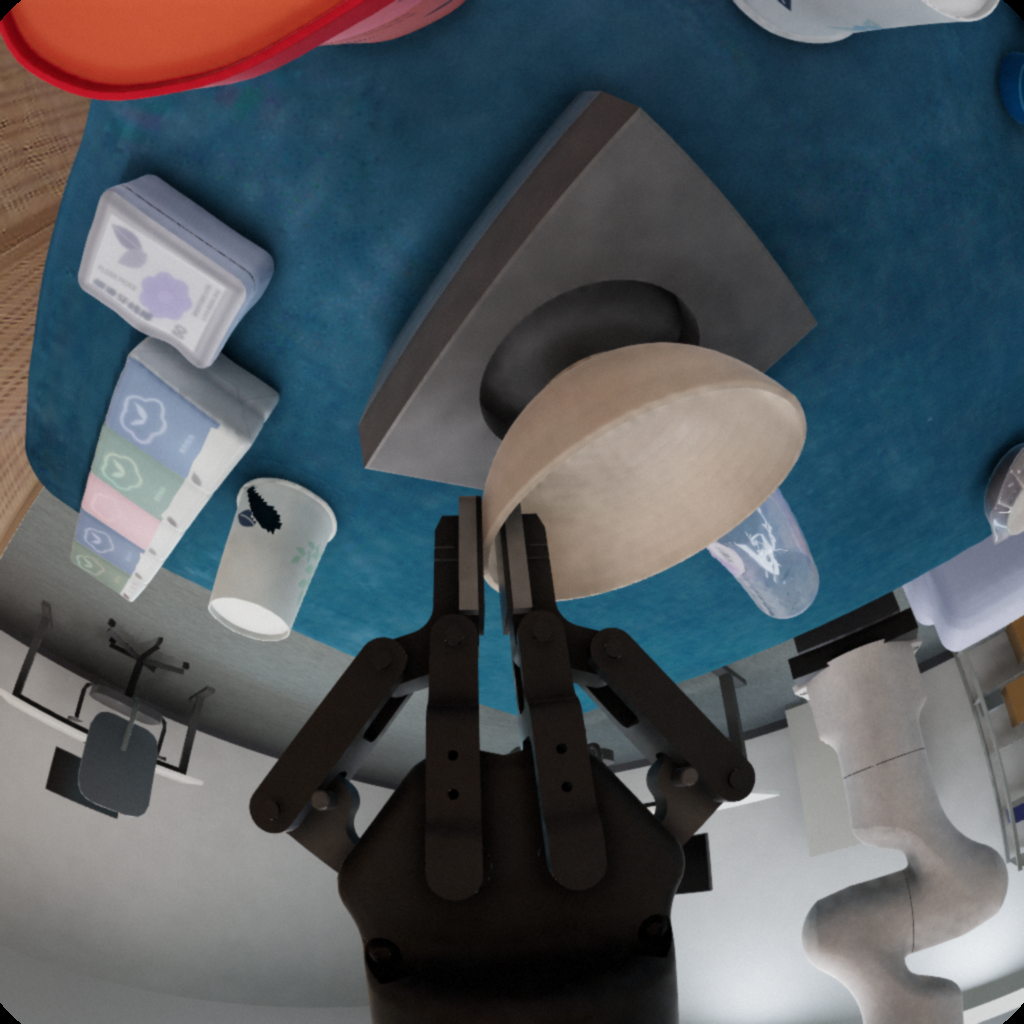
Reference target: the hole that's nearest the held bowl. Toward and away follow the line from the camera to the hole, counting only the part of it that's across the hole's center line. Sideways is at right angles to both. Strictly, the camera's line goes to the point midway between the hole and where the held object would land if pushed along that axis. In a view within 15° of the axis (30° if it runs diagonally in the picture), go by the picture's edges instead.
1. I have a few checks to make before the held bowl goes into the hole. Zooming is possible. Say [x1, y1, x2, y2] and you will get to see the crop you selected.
[410, 210, 770, 570]
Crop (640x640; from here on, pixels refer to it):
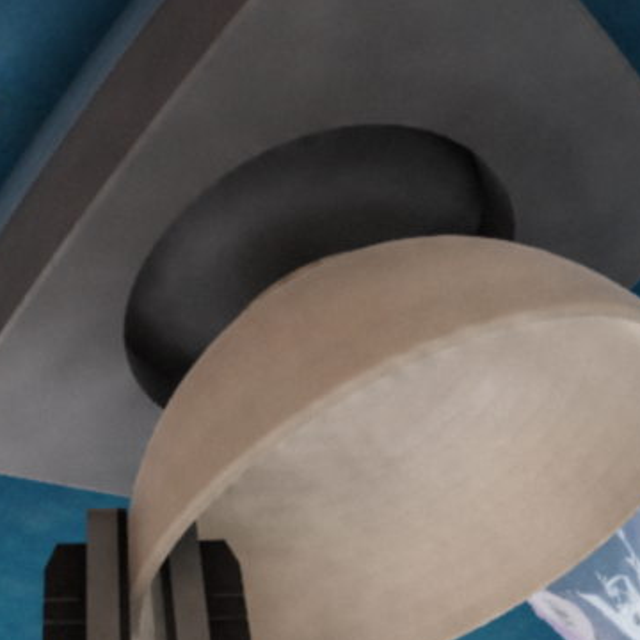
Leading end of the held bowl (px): (335, 345)
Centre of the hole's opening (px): (331, 297)
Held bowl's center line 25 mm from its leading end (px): (385, 431)
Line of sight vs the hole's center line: 50.0°
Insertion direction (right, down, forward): [-0.29, -0.82, 0.50]
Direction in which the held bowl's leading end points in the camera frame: [-0.30, -0.81, 0.50]
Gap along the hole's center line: 1.0 mm
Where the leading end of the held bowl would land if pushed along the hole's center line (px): (333, 342)
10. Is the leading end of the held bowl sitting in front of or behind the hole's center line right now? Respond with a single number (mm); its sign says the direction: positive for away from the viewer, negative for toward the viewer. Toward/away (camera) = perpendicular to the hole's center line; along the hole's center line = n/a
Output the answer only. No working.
13.6
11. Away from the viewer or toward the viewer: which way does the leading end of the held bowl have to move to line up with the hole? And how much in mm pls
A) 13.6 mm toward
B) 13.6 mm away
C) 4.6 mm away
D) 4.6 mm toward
A
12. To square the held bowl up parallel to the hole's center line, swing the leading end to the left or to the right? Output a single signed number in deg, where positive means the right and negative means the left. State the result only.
0.9
